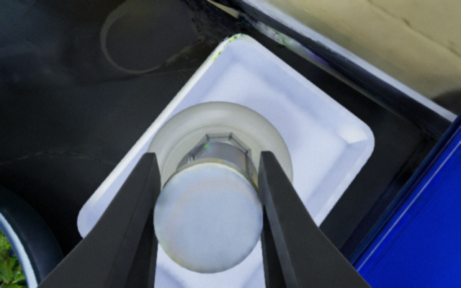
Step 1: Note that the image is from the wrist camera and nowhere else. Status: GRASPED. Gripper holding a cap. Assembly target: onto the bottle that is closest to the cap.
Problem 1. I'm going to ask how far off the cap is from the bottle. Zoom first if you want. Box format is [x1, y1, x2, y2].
[110, 48, 350, 288]
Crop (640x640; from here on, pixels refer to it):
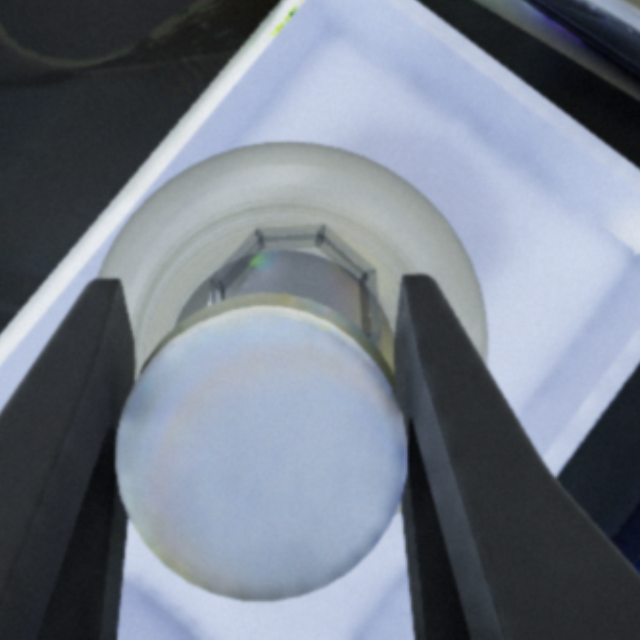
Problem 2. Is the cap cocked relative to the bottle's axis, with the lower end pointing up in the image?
yes
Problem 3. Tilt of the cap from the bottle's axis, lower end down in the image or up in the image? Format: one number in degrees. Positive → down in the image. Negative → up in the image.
-6
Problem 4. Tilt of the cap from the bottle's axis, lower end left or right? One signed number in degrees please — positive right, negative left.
1
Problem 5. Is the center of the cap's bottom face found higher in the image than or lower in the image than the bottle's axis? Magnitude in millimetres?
lower, 16.4 mm
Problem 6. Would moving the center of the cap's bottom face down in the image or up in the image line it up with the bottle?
up
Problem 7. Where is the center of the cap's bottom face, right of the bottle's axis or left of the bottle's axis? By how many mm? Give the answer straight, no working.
left, 3.7 mm
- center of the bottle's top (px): [295, 308]
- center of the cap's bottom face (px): [266, 431]
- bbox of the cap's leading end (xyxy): [128, 293, 404, 570]
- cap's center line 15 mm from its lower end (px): [262, 452]
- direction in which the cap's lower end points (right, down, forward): [-0.02, 0.03, 1.00]
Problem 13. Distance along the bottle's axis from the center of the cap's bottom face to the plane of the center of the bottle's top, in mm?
Can't tell exactly when looking along the axis: probably 16 to 32 mm. A look from the side would help.
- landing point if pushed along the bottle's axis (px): [268, 425]
